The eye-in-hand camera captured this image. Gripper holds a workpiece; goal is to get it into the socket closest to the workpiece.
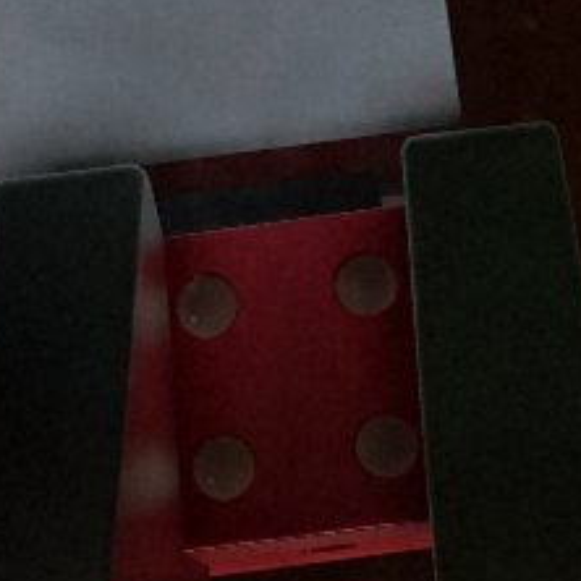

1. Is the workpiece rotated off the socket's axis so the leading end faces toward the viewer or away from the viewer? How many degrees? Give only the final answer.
0.3° toward

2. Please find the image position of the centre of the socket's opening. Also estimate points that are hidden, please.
(237, 224)

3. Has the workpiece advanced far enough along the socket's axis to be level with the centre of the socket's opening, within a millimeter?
No

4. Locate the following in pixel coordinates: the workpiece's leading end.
(293, 251)

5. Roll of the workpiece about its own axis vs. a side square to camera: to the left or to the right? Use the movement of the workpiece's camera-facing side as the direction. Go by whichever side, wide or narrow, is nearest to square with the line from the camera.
Left

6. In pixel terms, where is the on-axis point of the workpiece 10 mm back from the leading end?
(316, 450)

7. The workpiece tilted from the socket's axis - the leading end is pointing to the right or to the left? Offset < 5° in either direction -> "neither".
neither

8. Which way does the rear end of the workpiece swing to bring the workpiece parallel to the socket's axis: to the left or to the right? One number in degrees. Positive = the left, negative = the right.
0.4

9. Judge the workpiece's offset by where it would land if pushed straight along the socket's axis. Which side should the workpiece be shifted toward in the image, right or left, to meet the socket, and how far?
Left, 3 mm

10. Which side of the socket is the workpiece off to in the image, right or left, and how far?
Right, 3 mm

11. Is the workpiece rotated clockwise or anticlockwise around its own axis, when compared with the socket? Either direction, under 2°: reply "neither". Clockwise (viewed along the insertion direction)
neither

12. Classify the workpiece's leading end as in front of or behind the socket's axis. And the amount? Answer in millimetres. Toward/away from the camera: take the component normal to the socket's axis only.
9 mm in front

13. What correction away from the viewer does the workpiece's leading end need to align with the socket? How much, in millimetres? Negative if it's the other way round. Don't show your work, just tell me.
9

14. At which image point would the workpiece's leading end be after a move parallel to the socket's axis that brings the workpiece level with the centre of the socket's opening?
(284, 176)

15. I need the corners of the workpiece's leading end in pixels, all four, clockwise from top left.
(122, 240), (432, 198), (444, 261), (170, 298)
